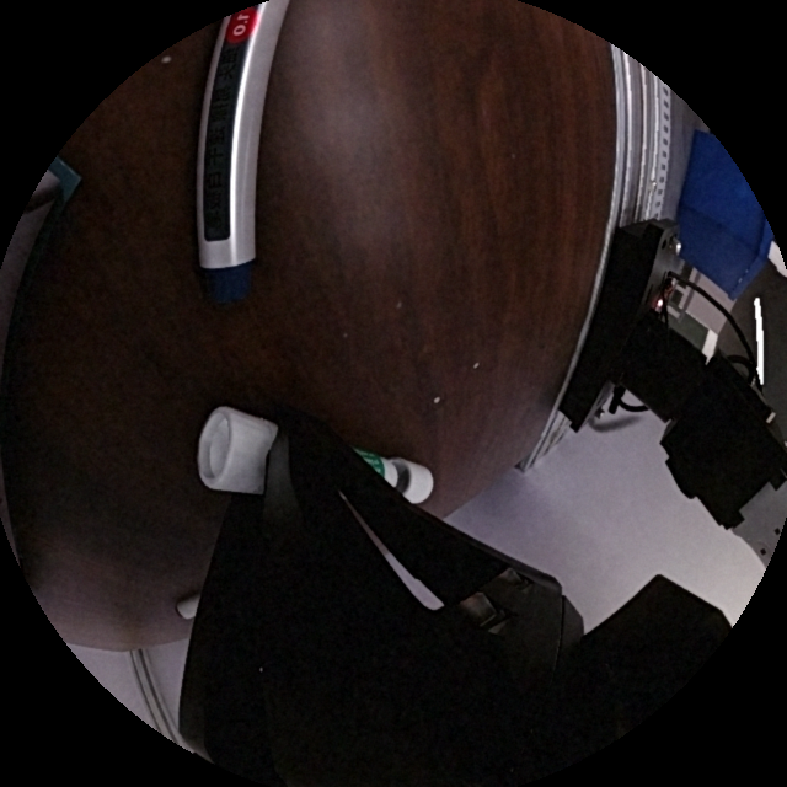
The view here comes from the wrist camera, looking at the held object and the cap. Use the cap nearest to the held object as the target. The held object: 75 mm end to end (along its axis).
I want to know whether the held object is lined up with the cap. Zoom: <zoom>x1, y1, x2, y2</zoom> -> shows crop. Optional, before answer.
<zoom>340, 440, 470, 570</zoom>
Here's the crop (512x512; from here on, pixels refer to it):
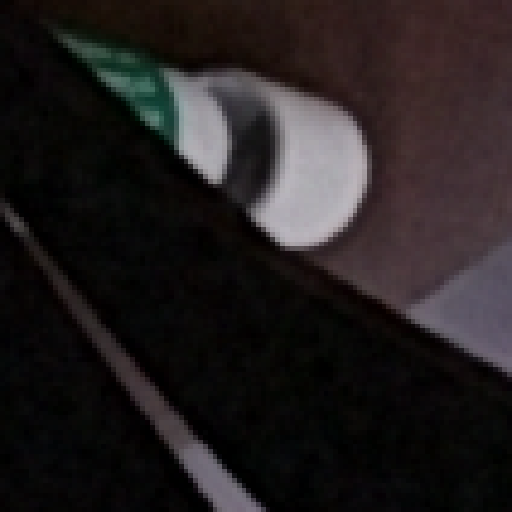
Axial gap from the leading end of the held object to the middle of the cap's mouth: 4 mm
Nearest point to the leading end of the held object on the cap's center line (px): (189, 149)
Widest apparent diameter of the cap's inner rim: 152 px
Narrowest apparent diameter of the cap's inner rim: 129 px
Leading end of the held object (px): (170, 145)
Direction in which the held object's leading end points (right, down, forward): [0.47, 0.31, 0.82]

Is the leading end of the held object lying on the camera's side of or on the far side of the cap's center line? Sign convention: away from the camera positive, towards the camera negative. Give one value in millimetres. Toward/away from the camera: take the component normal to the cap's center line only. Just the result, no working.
2

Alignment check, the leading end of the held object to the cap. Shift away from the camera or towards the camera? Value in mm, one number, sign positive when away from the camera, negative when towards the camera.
-2
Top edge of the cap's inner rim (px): (222, 77)
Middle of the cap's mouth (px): (207, 152)

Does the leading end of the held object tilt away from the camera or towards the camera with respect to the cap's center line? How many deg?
Away, 4°

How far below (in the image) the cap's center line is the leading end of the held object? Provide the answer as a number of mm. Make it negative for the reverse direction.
0
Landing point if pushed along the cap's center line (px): (188, 148)
